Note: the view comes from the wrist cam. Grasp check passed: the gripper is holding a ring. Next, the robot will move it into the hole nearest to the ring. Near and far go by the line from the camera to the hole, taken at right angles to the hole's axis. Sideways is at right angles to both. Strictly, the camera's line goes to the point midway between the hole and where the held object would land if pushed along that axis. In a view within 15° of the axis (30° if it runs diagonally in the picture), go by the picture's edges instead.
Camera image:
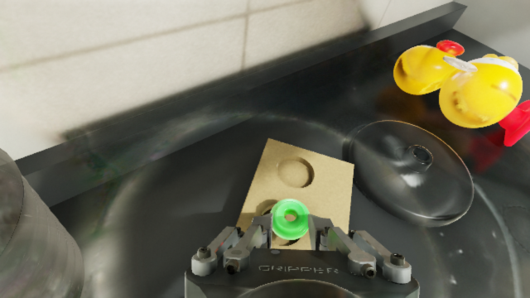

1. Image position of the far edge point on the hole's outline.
(290, 206)
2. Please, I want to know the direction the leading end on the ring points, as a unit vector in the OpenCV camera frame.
[0.04, 0.53, 0.85]
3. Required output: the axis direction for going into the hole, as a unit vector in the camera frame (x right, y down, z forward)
[-0.15, 0.62, 0.77]
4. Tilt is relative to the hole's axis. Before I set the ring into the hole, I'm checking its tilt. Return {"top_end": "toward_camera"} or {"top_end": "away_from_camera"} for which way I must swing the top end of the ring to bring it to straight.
{"top_end": "away_from_camera"}
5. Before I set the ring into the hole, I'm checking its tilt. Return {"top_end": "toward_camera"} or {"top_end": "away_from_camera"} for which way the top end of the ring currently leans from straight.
{"top_end": "toward_camera"}
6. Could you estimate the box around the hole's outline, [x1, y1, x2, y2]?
[259, 203, 303, 245]
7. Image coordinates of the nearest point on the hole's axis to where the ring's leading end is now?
(285, 216)
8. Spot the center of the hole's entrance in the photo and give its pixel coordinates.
(282, 223)
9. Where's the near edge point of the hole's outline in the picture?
(272, 243)
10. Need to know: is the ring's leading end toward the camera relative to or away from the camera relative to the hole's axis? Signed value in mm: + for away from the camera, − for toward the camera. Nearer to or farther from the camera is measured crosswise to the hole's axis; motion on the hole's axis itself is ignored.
-0.6
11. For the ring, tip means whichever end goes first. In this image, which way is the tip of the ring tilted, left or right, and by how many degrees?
Right, 6.3 degrees
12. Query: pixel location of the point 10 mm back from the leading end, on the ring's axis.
(290, 215)
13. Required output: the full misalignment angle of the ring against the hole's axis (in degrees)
12.7 deg
